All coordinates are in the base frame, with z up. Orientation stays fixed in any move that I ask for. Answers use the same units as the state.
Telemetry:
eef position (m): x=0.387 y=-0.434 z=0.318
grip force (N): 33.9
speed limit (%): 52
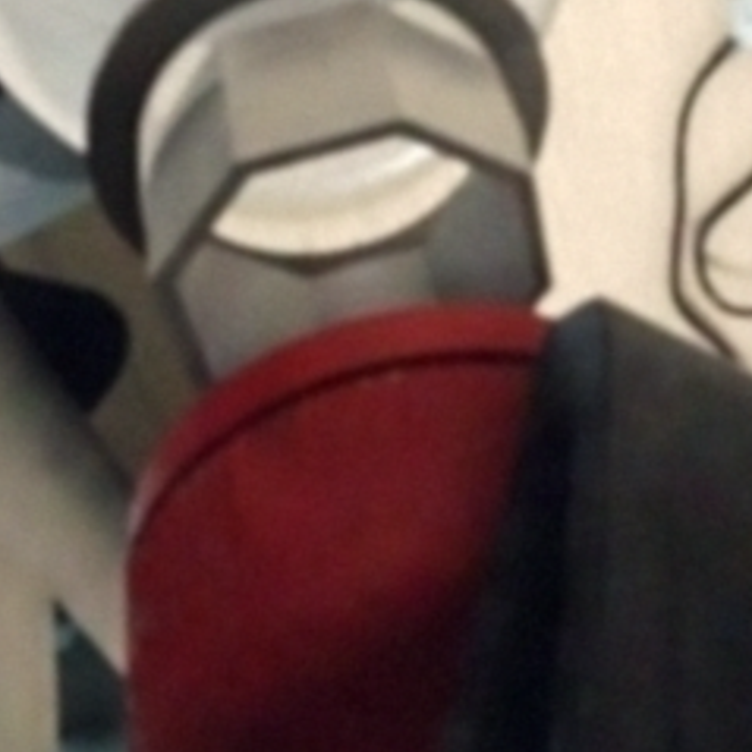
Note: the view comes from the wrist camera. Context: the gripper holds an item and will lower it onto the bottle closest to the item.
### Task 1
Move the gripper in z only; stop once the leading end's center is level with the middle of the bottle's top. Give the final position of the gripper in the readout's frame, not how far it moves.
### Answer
x=0.387 y=-0.434 z=0.303

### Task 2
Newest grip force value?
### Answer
33.9 N

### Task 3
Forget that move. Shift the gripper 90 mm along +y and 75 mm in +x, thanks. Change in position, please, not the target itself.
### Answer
x=0.075 y=0.090 z=0.000
